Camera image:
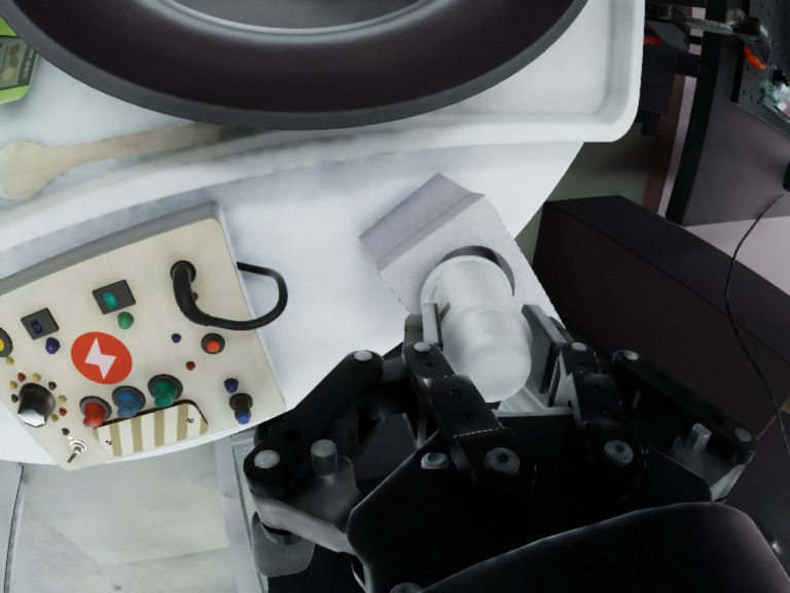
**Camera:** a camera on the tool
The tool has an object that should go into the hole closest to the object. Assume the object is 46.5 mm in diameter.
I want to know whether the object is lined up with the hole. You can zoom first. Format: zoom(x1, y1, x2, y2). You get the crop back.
zoom(380, 170, 600, 390)
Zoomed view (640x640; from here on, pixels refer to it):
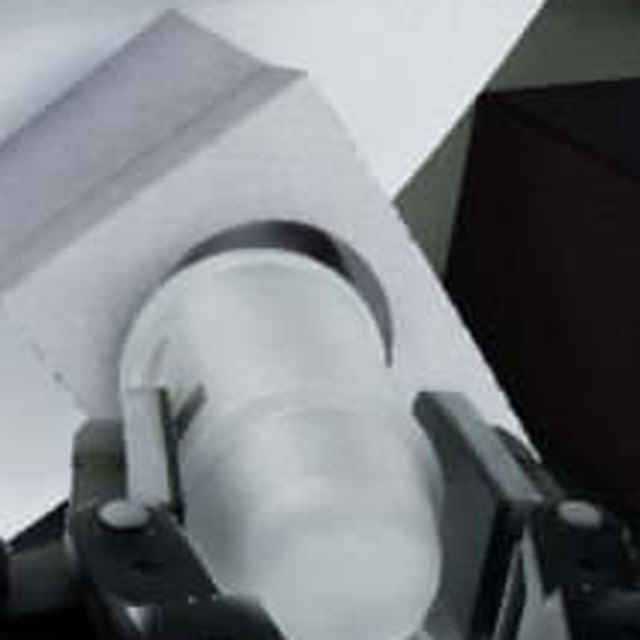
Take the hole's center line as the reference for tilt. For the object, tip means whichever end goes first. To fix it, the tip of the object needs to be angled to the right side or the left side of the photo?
It needs to be angled to the left side.
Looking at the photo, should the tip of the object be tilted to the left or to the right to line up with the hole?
To the left.
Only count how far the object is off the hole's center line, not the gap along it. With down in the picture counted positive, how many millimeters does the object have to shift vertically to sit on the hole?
-2.5 mm
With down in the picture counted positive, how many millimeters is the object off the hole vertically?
2.5 mm
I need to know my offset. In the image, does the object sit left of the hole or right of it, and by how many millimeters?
Left of it, 4.4 mm
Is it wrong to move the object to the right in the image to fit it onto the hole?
No
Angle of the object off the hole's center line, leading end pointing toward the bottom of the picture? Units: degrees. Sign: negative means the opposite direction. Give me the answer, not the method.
-4
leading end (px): (253, 376)
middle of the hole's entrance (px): (268, 351)
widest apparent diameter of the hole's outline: 266 px
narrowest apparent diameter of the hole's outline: 245 px
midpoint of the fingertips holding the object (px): (283, 447)
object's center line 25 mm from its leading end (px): (276, 436)
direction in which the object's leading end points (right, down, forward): [0.02, -0.36, 0.93]
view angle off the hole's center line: 23 deg
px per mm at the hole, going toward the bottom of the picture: 5.4
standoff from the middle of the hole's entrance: 6.2 mm
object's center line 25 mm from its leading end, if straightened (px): (292, 426)
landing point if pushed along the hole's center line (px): (244, 365)
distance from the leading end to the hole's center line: 5.0 mm
